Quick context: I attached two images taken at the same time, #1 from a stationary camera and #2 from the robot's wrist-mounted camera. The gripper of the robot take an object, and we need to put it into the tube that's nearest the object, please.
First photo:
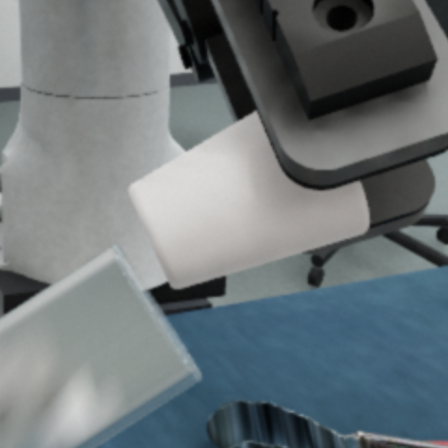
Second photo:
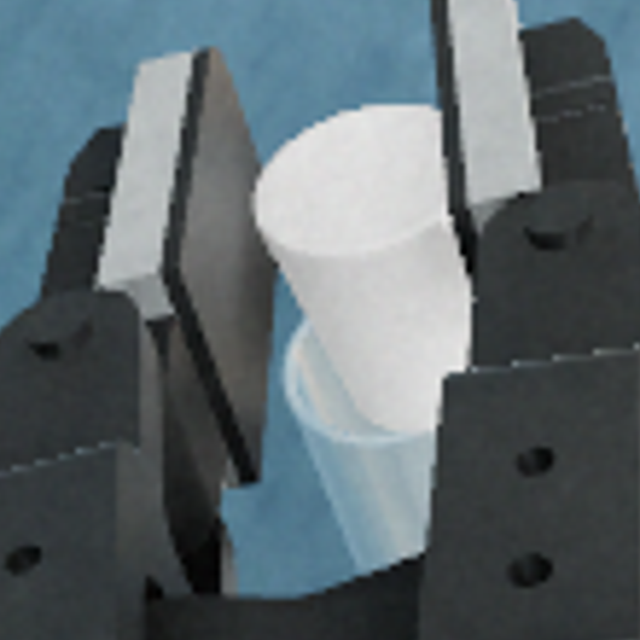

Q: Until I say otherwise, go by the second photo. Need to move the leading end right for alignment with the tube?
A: no
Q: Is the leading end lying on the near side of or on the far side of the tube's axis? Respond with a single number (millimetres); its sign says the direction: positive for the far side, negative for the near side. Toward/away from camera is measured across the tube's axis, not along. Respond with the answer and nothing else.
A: -8
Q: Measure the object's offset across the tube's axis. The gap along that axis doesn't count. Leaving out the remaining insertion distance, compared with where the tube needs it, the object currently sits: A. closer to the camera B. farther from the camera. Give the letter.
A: A
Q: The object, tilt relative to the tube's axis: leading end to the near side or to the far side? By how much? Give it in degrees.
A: near side, 9°
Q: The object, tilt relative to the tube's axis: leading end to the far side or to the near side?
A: near side
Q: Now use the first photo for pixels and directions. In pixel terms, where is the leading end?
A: (149, 238)
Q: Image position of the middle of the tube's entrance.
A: (159, 308)
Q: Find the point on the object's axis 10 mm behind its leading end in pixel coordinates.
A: (217, 208)
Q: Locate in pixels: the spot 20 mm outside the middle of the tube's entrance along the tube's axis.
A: (283, 228)
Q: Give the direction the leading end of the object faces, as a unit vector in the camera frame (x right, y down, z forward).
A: [-0.91, 0.41, 0.06]
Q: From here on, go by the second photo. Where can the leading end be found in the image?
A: (430, 380)
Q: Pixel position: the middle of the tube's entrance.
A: (382, 355)
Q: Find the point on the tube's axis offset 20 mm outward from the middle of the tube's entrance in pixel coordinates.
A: (339, 228)
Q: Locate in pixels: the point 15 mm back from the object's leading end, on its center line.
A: (393, 266)
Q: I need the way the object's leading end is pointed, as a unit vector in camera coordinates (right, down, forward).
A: [0.29, 0.71, 0.64]
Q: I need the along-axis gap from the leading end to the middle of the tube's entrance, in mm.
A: 4 mm
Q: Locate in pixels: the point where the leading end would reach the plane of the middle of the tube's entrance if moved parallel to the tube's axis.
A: (438, 404)
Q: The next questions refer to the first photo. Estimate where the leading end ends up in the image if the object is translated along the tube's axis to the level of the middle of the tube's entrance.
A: (124, 255)
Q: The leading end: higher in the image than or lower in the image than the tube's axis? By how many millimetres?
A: higher, 8 mm
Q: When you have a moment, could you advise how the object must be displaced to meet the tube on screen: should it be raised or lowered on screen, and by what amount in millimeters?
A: Lowered, 8 mm
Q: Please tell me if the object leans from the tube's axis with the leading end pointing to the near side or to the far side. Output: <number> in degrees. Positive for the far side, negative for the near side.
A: +1
